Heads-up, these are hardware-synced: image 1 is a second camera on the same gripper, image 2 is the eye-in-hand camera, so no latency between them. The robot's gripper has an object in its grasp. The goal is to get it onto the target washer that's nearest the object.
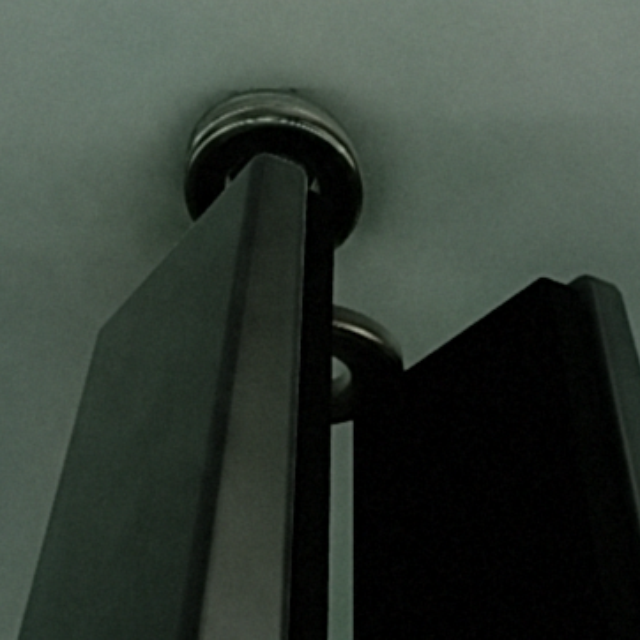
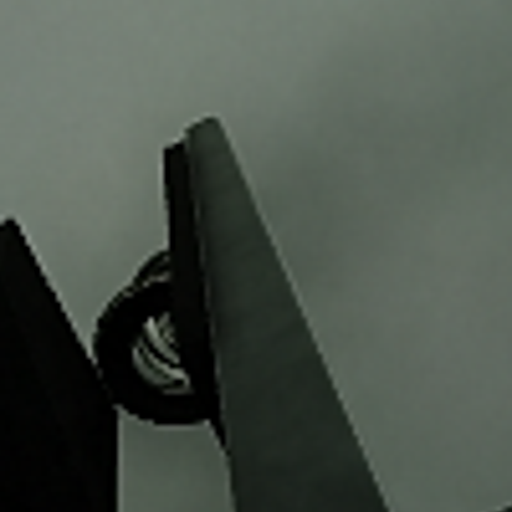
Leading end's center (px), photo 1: (290, 356)
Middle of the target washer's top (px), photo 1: (271, 195)
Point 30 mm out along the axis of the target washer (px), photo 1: (229, 408)
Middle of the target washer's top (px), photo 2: (191, 316)
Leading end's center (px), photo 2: (175, 346)
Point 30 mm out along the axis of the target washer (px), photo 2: (116, 378)
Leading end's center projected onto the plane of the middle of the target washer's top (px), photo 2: (222, 305)
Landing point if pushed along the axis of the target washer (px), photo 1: (309, 216)

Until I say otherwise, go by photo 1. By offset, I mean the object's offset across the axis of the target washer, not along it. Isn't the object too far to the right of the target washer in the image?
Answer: Yes

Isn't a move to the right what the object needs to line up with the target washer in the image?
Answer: No

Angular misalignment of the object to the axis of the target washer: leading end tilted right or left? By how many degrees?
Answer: 6° left

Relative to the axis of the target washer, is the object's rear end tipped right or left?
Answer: Right

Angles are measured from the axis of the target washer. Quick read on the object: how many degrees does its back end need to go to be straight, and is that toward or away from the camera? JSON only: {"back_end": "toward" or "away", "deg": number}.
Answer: {"back_end": "toward", "deg": 20}

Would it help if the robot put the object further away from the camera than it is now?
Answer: No

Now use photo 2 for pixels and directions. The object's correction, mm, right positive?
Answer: -4 mm
